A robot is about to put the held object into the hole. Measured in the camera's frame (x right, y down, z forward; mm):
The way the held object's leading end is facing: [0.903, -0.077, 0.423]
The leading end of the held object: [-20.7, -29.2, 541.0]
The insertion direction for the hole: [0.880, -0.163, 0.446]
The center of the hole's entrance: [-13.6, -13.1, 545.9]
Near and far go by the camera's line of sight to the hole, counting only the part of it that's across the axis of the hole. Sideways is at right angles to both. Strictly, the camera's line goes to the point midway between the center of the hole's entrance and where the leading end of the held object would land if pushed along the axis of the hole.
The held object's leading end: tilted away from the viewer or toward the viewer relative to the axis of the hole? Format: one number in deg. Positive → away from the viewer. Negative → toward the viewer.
-1.6
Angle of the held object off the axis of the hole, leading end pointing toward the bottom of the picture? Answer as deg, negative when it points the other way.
5.0
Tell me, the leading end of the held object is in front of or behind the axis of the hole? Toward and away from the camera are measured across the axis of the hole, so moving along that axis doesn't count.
in front
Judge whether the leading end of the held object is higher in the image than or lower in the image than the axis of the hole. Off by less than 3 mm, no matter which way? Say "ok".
higher
